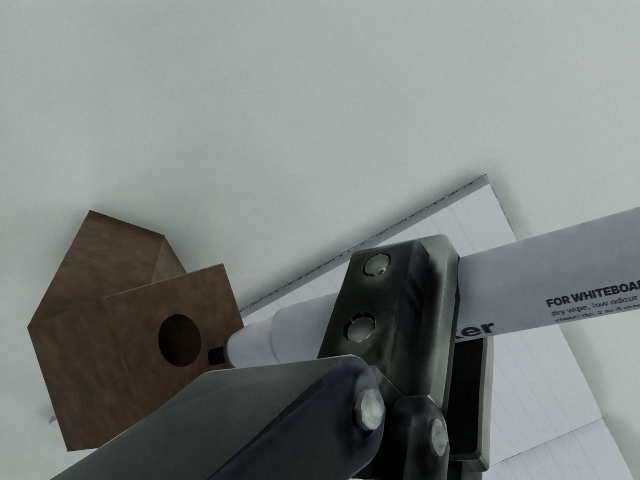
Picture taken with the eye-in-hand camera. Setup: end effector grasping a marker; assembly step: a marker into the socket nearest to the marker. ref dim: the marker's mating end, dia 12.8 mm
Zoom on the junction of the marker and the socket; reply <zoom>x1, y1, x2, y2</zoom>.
<zoom>60, 190, 350, 480</zoom>
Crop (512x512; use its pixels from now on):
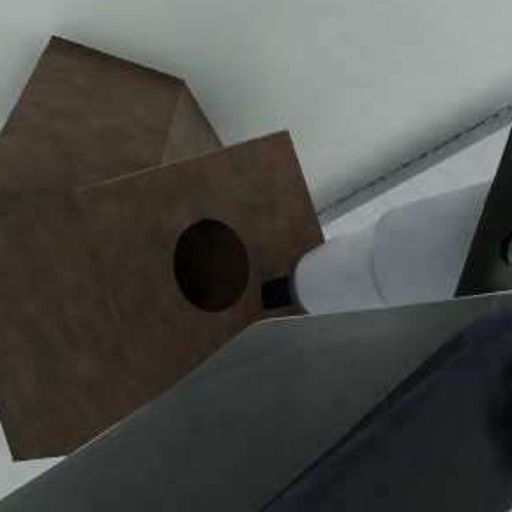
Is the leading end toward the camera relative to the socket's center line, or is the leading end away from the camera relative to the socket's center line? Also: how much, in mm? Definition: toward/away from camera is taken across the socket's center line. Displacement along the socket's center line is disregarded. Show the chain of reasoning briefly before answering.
Leading end at (263, 296), socket at (212, 265)
Gap along the axis ≈ 0.9 mm
Pushed straight in, it lands at (259, 297)
Its miss has a component of 39.2 px away from the camera
Scale that way ≈ 5.22 px/mm
Offset = 39.2 / 5.22 = 7.5 mm
Answer: 7.5 mm away
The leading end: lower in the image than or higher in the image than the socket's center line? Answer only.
lower
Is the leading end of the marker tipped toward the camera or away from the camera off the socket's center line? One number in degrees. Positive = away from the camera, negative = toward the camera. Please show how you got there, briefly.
If it were straight, the marker would be seen about 42° from end-on
It's seen about 47° from end-on
Its tail end leans 47 - 42 = 5° away from the camera, so its leading end points toward the camera
Answer: -5
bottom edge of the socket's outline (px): (222, 311)
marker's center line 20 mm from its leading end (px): (366, 272)
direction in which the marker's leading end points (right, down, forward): [-0.84, 0.28, 0.48]
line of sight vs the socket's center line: 39°
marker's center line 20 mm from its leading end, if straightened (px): (357, 274)
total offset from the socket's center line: 9.9 mm
